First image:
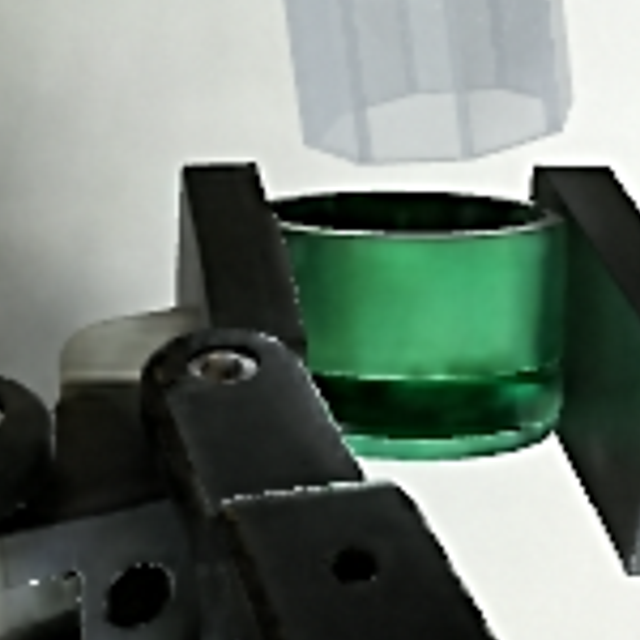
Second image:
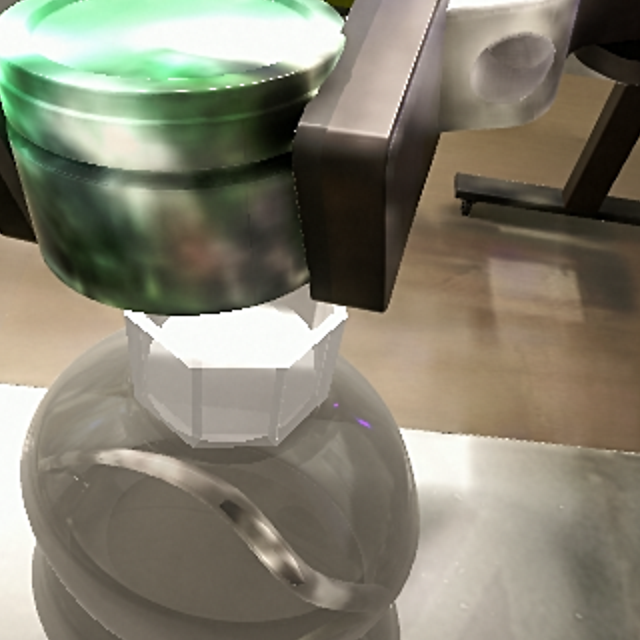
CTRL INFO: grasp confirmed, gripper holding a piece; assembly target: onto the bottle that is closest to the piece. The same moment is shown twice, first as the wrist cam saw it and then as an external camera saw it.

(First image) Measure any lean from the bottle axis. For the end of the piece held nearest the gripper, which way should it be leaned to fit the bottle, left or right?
right

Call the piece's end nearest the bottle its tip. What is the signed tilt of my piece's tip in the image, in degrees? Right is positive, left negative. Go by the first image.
7°

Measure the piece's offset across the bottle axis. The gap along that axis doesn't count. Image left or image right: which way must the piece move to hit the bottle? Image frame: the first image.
Image right

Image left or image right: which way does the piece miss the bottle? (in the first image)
Image left

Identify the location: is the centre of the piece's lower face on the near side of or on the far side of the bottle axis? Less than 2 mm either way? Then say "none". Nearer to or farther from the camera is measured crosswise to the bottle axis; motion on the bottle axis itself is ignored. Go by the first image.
none

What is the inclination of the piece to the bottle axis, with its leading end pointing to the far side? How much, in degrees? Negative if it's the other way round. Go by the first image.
+11
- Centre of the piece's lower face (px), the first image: (401, 210)
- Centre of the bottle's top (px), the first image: (438, 124)
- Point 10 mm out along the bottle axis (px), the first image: (451, 226)
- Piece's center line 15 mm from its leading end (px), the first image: (401, 368)
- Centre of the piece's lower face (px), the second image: (197, 222)
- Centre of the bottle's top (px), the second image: (237, 280)
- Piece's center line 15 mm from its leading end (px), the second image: (183, 77)
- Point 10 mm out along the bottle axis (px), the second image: (241, 214)
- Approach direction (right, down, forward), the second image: [-0.15, 0.61, 0.78]
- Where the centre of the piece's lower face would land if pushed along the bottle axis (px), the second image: (197, 275)
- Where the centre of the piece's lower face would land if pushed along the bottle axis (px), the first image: (391, 128)

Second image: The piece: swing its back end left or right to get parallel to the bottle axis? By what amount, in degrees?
Right, 5 degrees

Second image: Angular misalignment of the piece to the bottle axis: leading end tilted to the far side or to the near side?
Near side
